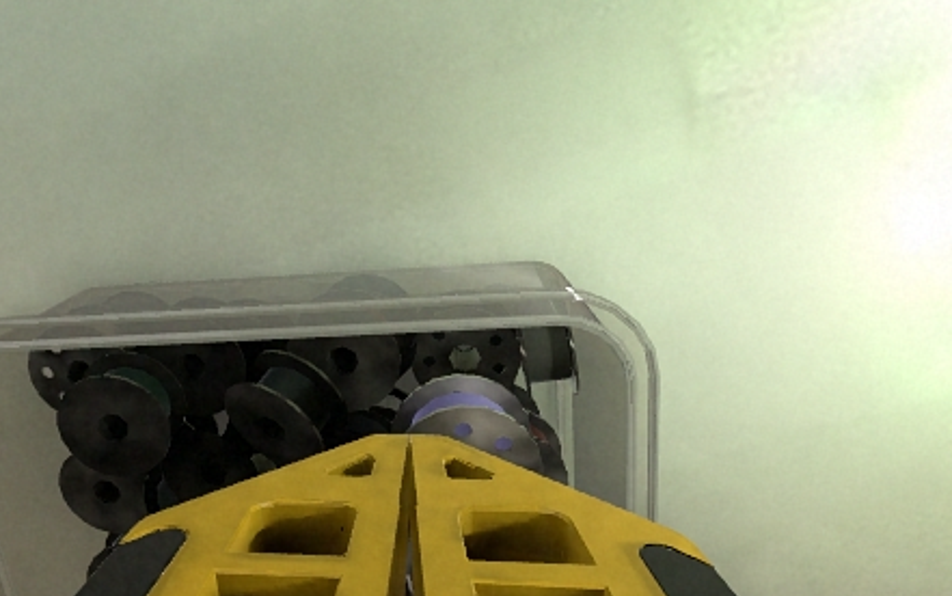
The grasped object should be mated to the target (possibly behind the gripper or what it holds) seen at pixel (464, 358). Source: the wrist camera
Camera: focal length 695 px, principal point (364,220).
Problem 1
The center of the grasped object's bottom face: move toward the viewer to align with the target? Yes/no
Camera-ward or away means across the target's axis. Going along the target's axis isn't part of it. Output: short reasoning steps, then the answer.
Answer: Leading end at (460,436), target at (464,358)
Gap along the axis ≈ 28.7 mm
Pushed straight on, it lands at (457,346)
Its miss has a component of 12.5 px toward the viewer
Scale that way ≈ 4.74 px/mm
Offset = 12.5 / 4.74 = 2.6 mm
Answer: No
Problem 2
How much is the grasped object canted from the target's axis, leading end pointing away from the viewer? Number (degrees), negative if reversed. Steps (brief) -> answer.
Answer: Leading end at (460,436)
10 mm back along its center line: (467,479)
If it were straight, that would be at (462,480)
The difference has a component of 0.8 px toward the viewer
At about 6.2 px/mm, that's 0.8 / 6.2 = 0.1 mm
Its rear end leans asin(0.1 / 10) = 1° that way, so its leading end points away from the viewer
Answer: 1
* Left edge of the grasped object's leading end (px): (390,439)
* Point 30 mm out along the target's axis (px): (469,457)
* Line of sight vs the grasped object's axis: 34°
